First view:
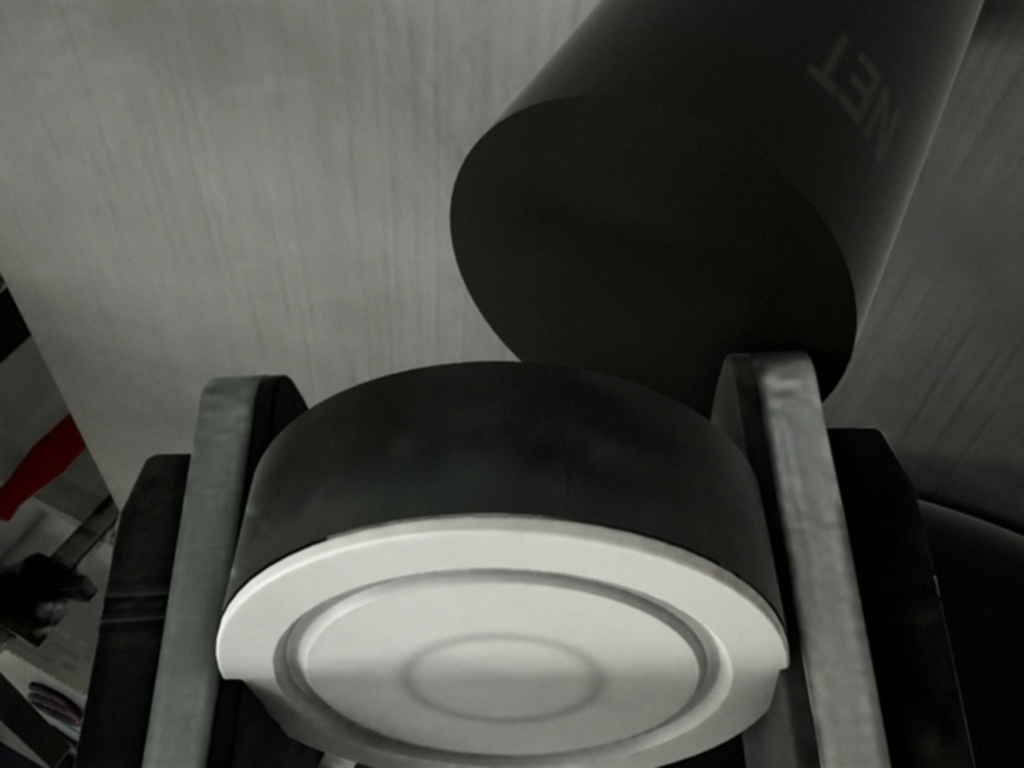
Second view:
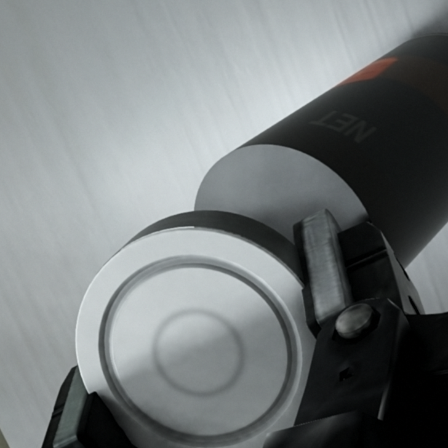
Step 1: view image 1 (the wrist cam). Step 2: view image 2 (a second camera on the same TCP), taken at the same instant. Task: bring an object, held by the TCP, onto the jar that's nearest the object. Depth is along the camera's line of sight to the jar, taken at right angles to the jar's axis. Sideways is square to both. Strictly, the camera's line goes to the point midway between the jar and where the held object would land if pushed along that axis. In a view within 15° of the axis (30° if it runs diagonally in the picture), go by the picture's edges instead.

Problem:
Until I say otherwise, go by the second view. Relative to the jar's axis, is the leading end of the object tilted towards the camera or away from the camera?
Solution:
away
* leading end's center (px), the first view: (506, 531)
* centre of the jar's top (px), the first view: (636, 292)
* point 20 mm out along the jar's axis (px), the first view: (546, 445)
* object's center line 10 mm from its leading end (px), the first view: (503, 647)
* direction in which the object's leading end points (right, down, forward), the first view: [0.02, -0.75, 0.66]
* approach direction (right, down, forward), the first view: [0.44, -0.69, 0.58]
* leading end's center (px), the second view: (212, 326)
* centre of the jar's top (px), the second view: (280, 245)
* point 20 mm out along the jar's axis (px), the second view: (226, 291)
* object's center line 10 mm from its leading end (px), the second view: (201, 347)
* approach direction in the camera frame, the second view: [0.56, -0.42, 0.71]
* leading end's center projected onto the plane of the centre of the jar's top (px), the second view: (287, 260)
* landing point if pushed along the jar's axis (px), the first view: (631, 315)

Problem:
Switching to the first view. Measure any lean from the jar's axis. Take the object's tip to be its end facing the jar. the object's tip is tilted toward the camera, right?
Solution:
no

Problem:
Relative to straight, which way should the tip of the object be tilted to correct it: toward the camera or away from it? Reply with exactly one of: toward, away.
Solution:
toward
